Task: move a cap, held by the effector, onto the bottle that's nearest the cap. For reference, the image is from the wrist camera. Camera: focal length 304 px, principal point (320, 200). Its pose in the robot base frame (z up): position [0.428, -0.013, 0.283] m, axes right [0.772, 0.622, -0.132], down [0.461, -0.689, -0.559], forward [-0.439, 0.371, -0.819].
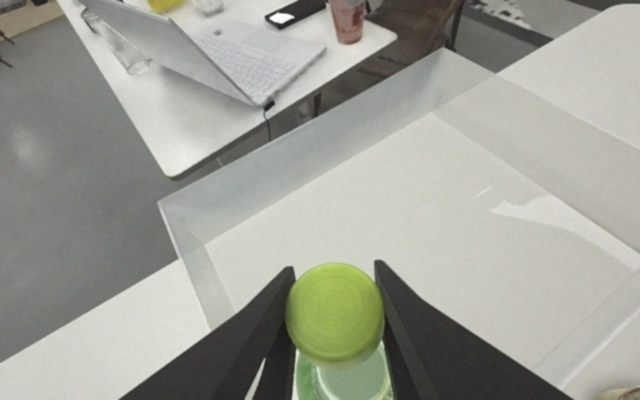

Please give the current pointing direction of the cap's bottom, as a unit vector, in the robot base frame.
[0.06, -0.07, -1.00]
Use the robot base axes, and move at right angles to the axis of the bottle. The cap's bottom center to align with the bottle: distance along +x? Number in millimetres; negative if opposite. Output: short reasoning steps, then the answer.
Move right ≈ 3.4 mm, along [0.78, 0.63, 0.00]
Move toward the bottom of the picture ≈ 9.7 mm, along [0.63, -0.78, 0.00]
x: 3.4 × 0.78 + 9.7 × 0.63 = 8.8 mm
Answer: 8.8
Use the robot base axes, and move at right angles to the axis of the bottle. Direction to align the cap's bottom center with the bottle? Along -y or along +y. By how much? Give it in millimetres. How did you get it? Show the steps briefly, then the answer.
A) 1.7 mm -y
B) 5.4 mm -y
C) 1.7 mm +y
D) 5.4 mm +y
Move right ≈ 3.4 mm, along [0.78, 0.63, 0.00]
Move toward the bottom of the picture ≈ 9.7 mm, along [0.63, -0.78, 0.00]
y: 3.4 × 0.63 + 9.7 × -0.78 = -5.4 mm
Answer: B
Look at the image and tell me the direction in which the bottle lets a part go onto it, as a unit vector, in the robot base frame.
[0.00, 0.00, -1.00]
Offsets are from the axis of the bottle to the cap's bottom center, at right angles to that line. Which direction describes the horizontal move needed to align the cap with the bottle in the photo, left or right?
Right
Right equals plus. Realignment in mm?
3.4 mm
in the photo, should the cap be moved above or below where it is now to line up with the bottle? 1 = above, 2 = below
2
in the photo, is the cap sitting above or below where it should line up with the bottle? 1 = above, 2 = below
1
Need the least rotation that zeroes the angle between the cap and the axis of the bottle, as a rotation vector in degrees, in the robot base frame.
[4, 3, 0]
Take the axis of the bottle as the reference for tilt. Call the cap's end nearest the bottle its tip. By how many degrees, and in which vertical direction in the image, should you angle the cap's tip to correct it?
5° up
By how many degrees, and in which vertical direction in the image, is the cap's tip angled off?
5° down
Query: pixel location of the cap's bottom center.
(336, 318)
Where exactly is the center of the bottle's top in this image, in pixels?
(352, 362)
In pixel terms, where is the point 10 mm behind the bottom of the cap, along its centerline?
(333, 307)
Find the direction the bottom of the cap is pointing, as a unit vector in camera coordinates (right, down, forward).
[0.13, 0.63, 0.76]
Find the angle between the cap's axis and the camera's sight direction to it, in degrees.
19
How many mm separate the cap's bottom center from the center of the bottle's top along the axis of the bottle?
Hard to tell when looking along the axis: about 21 to 35 mm. A side view would help.
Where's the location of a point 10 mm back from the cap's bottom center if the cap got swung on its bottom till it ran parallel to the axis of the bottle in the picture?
(333, 310)
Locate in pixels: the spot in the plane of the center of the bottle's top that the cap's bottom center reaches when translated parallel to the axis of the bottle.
(342, 334)
